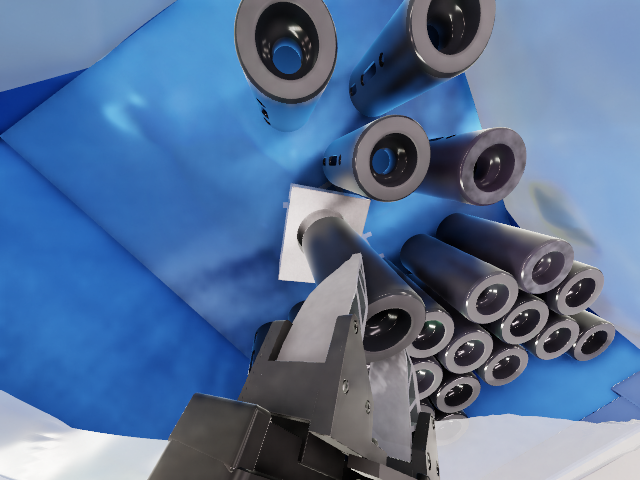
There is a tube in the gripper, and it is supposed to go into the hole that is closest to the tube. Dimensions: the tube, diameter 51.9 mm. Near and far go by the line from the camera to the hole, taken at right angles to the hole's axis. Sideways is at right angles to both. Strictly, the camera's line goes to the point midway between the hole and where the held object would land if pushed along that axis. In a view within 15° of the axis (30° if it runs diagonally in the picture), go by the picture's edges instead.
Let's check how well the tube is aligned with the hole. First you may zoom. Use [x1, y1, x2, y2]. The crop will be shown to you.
[240, 160, 440, 360]
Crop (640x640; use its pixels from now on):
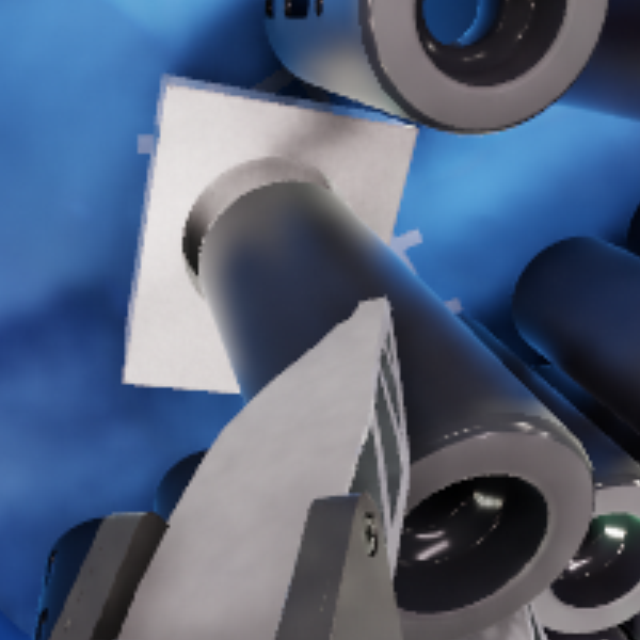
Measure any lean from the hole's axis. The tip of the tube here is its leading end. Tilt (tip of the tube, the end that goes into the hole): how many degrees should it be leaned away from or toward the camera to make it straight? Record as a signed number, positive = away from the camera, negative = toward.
9°
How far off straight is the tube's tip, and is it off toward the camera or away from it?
9°, toward the camera
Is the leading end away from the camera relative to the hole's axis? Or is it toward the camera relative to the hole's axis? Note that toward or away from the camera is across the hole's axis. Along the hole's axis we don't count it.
Away
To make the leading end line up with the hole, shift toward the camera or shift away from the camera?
Toward
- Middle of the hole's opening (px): [270, 244]
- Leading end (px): [281, 259]
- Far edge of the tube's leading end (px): [317, 318]
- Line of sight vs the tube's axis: 31 deg
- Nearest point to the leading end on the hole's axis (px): [275, 252]
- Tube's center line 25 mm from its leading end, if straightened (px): [299, 289]
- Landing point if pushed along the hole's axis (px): [277, 252]
